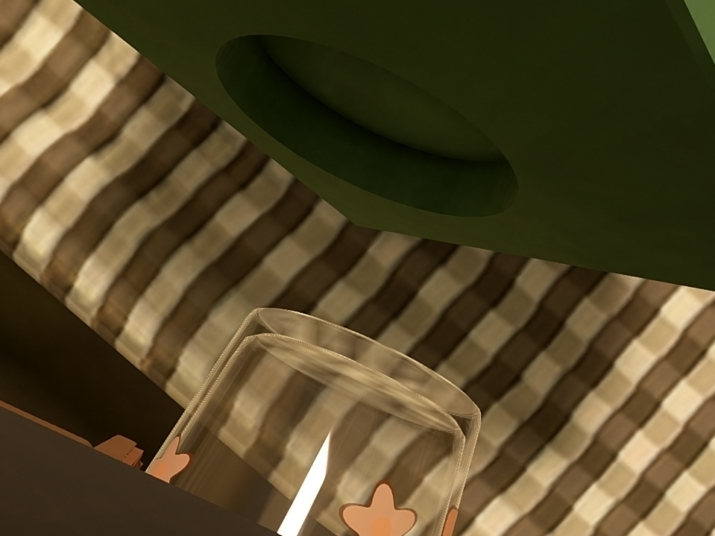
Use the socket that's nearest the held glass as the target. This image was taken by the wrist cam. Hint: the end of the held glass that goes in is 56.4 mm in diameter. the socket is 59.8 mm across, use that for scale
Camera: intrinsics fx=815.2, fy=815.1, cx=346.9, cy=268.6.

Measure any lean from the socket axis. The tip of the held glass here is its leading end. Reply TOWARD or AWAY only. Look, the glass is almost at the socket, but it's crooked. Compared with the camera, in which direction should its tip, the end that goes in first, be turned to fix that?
TOWARD

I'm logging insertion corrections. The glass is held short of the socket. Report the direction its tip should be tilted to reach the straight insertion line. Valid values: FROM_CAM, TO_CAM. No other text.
TO_CAM

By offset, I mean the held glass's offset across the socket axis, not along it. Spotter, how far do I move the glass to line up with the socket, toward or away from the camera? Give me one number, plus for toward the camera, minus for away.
+32.3 mm

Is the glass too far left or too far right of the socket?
right

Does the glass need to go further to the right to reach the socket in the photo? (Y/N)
N

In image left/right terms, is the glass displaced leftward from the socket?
No
